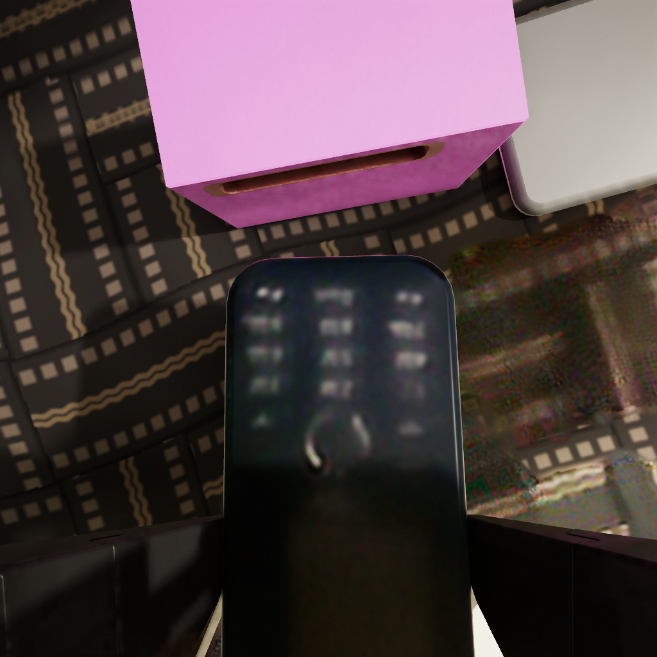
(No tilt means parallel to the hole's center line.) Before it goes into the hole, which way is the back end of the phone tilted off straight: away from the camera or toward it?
The back end is tilted 13° toward the camera.
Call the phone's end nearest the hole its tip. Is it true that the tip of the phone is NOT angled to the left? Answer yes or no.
yes
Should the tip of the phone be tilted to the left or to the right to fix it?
The tip should be tilted to the left.
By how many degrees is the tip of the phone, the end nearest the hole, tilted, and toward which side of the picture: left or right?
8° to the right
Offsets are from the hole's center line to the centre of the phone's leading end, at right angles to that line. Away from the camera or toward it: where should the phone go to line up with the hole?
Away from it
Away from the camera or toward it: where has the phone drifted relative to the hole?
Toward it
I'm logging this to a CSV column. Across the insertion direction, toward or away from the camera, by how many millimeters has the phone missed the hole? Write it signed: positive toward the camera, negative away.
9.6
